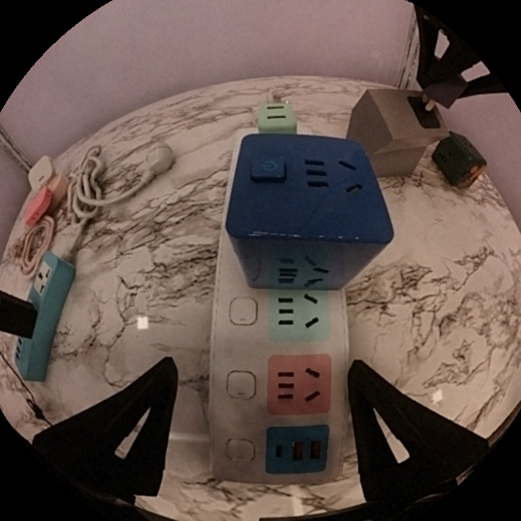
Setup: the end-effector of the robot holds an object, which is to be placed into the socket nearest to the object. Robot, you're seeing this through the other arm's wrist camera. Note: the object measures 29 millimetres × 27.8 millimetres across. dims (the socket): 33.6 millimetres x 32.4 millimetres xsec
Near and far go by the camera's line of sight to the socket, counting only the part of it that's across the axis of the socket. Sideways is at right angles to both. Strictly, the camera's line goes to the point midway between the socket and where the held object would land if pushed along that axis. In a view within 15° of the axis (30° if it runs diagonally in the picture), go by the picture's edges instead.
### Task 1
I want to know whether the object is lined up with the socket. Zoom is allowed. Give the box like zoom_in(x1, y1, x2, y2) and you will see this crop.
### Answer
zoom_in(370, 60, 470, 160)
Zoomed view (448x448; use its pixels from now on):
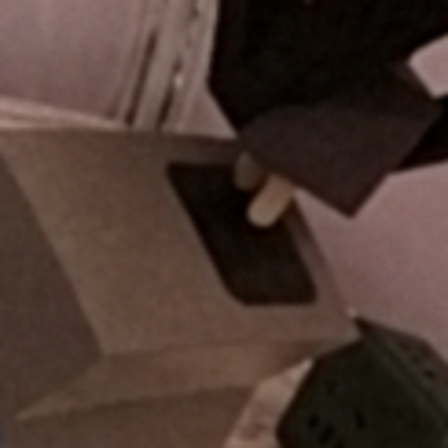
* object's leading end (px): (247, 203)
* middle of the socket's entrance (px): (245, 232)
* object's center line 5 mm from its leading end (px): (258, 187)
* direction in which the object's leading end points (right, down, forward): [0.04, 0.16, 0.99]
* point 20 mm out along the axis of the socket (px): (304, 192)
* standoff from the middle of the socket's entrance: 5 mm
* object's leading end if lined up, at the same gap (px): (259, 222)
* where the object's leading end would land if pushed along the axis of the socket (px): (233, 213)
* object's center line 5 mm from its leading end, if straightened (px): (261, 193)

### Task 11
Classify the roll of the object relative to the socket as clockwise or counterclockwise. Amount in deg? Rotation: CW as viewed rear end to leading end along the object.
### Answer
clockwise, 31.7°

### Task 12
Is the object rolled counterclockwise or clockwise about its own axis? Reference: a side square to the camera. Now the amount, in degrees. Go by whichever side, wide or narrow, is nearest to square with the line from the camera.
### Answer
counterclockwise, 29.7°

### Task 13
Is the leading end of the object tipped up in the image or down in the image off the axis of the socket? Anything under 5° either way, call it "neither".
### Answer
down

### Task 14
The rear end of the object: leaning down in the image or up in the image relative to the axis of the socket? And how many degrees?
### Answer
up, 14.2°
